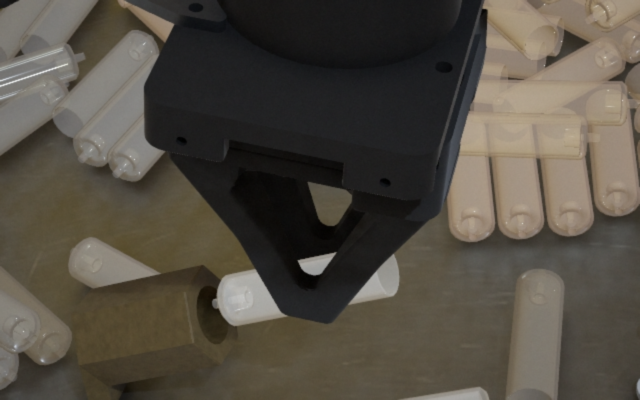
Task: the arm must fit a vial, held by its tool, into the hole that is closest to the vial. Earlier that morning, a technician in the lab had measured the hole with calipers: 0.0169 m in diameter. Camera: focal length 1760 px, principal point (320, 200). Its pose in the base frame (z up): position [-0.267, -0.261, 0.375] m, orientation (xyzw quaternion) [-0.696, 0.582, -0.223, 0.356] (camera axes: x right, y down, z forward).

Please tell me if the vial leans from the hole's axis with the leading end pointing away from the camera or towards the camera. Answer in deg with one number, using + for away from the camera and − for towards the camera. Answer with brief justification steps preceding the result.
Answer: If it were straight, the vial would be seen about 60° from end-on
It's seen about 59° from end-on
Its tail end leans 60 - 59 = 1° towards the camera, so its leading end points away from the camera
Answer: +1
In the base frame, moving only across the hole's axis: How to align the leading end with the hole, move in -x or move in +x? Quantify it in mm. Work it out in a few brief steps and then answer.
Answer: Move down in the image ≈ 2.9 mm, along [-0.63, -0.27, -0.73]
Move away from the camera ≈ 6.1 mm, along [0.78, -0.22, -0.59]
x: 2.9 × -0.63 + 6.1 × 0.78 = 2.9 mm
Answer: 2.9 mm +x
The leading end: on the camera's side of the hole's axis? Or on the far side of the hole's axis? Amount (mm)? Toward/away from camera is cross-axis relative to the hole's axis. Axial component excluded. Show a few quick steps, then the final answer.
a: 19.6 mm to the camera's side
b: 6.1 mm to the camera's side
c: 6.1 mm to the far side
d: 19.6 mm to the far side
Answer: Leading end at (214, 303), hole at (212, 314)
Gap along the axis ≈ 4.9 mm
Pushed straight in, it lands at (199, 306)
Its miss has a component of 11.2 px towards the camera
Scale that way ≈ 1.83 px/mm
Offset = 11.2 / 1.83 = 6.1 mm
Answer: b
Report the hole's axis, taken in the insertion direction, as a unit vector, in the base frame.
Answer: [0.00, 0.94, -0.35]
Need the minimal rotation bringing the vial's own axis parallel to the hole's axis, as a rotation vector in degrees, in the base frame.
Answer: [0, 0, 0]
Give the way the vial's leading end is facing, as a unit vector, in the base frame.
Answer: [0.01, 0.94, -0.35]
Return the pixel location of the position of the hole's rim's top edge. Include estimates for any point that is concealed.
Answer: (206, 285)
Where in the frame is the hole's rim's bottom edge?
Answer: (218, 344)
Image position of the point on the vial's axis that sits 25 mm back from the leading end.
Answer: (292, 288)
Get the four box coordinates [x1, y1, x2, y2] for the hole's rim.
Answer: [196, 285, 228, 344]
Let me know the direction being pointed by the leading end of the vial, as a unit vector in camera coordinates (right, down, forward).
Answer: [-0.87, 0.19, 0.45]
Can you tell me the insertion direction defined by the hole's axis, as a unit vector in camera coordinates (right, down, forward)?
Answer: [-0.87, 0.20, 0.45]
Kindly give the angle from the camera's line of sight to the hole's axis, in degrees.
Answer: 59
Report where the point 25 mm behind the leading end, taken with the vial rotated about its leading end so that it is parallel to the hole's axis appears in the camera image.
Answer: (292, 288)
